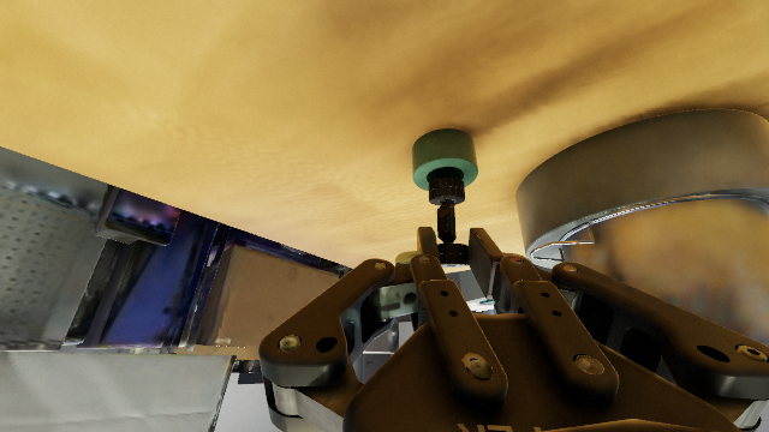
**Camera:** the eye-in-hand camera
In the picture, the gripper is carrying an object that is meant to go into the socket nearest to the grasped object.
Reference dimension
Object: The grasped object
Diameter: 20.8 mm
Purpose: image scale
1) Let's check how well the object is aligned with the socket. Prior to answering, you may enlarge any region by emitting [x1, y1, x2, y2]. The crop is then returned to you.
[350, 130, 510, 290]
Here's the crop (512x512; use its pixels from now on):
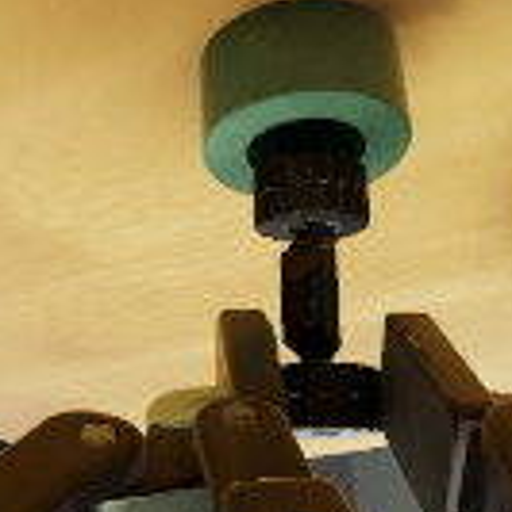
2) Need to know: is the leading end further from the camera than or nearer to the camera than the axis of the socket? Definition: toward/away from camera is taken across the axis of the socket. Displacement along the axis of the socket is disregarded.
Further
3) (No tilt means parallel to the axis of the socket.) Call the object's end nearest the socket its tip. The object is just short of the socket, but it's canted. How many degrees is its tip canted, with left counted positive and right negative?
-2°
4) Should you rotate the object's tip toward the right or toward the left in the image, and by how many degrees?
Toward the left, 2°
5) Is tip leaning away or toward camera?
toward
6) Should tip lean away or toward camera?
away
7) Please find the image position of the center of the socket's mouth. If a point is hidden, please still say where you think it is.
(305, 151)
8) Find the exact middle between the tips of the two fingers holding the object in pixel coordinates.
(319, 362)
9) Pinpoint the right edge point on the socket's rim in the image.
(367, 144)
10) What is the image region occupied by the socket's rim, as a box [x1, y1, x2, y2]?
[245, 117, 366, 181]
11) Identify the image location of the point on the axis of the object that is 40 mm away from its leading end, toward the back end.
(318, 385)
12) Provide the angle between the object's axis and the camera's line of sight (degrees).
70 degrees
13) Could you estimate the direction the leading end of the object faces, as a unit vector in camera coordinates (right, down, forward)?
[0.01, -0.97, 0.25]
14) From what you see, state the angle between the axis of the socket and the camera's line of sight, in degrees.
58 degrees
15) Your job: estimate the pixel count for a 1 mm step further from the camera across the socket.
2.9
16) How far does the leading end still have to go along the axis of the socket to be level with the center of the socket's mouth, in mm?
2 mm
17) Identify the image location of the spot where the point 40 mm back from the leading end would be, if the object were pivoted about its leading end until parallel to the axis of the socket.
(326, 375)
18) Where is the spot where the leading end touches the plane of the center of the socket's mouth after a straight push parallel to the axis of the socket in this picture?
(308, 159)
